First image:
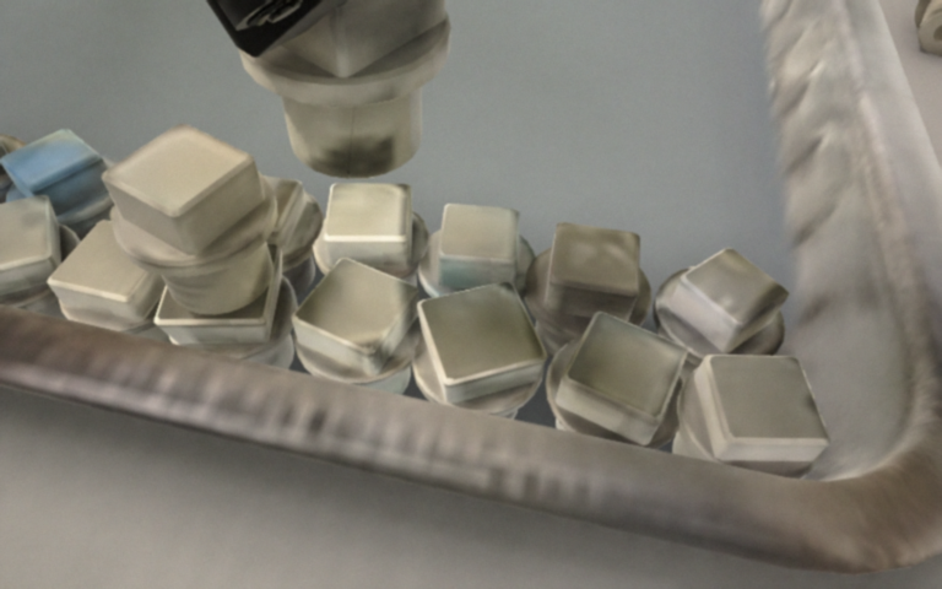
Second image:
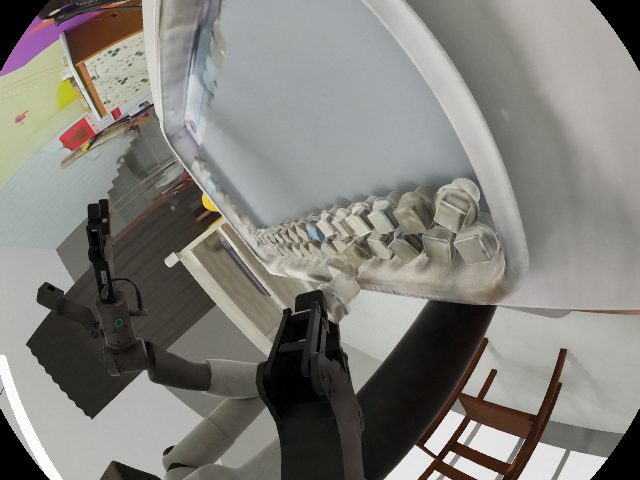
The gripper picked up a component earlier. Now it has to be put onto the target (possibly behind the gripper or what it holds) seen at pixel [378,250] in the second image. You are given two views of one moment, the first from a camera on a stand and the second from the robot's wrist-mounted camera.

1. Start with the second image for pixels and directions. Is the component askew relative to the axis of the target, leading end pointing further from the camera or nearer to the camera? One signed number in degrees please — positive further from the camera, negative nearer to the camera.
0

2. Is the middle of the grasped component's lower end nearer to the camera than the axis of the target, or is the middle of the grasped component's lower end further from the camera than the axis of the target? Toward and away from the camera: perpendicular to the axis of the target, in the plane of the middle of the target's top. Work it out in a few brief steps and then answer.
The second image: leading end at (349, 281), target at (378, 250)
The first image: leading end at (357, 140), target at (355, 298)
Let g be the gap along the axis, d the offset away from the second image's camera, and s the offset to the right in the second image
s ≈ 0.2 mm
In the second image it looks 29.2 mm out along the axis: 0.85 g + 0.52 d = 29.2
In the first image it looks 3.9 mm across the axis (right is positive): -1.0 d + 0.08 s = 3.9
Solving: g = 36.7 mm, d = -3.9 mm
Answer: nearer

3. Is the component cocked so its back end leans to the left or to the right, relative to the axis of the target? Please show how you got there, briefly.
Leading end at (349, 281)
20 mm back along its center line: (331, 302)
If it were straight, that would be at (330, 302)
The difference has a component of 0.9 px to the right
At about 1.5 px/mm, that's 0.9 / 1.5 = 0.6 mm
Its back end leans asin(0.6 / 20) = 2° that way, so its leading end points to the left
Answer: right
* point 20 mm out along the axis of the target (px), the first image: (344, 223)
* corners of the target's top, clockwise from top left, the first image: (341, 252), (420, 283), (371, 351), (288, 314)
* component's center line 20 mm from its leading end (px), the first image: (343, 13)
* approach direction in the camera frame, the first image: [-0.04, 0.64, 0.77]
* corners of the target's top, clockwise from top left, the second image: (365, 239), (384, 243), (390, 261), (372, 256)
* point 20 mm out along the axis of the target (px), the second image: (362, 267)
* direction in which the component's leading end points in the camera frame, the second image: [0.66, -0.63, 0.41]
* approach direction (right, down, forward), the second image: [0.68, -0.61, 0.40]
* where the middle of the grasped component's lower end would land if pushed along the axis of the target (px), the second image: (380, 248)
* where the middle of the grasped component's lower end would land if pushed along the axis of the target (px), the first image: (375, 295)
